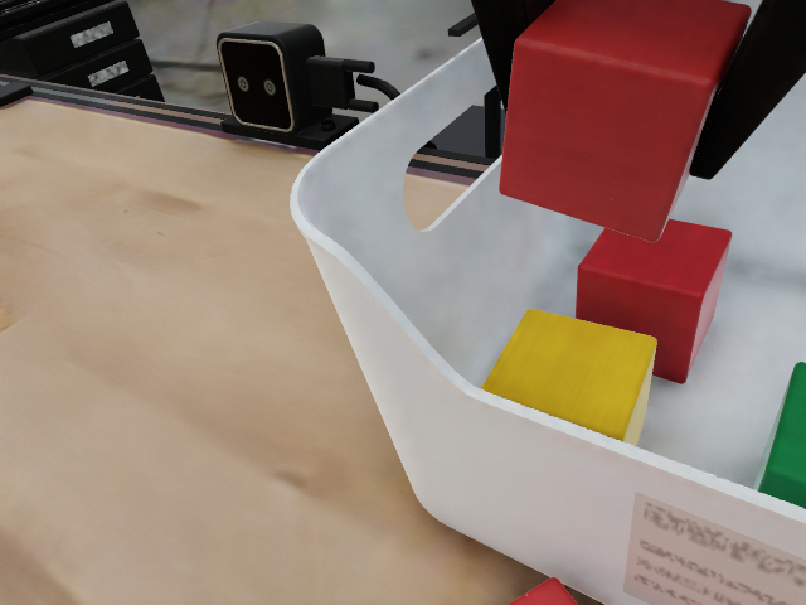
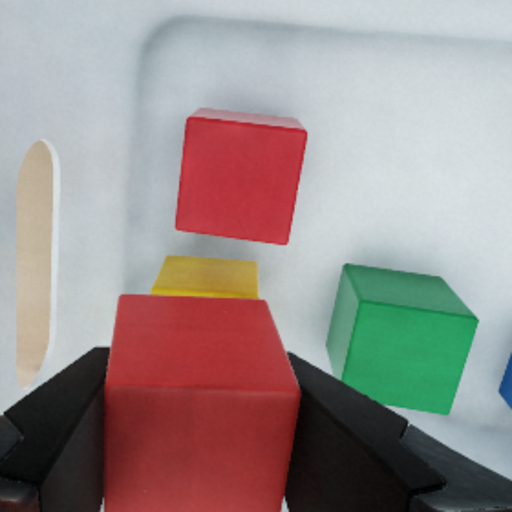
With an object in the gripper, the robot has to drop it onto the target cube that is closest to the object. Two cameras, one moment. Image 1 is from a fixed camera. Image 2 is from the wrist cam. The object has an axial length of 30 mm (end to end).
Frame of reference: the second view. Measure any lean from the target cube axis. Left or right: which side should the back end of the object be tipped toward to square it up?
Left
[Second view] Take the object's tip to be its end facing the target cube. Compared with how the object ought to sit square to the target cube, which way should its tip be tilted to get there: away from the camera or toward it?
Away from the camera
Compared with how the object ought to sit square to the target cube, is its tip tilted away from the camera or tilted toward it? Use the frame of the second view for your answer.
Toward it
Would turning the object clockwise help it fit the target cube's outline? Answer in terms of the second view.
No.
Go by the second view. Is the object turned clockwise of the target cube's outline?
Yes.
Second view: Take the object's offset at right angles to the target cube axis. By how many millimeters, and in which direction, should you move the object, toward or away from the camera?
15 mm away from the camera
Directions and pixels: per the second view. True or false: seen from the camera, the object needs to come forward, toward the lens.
False
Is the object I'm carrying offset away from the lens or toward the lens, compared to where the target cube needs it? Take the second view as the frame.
It's offset toward the lens.
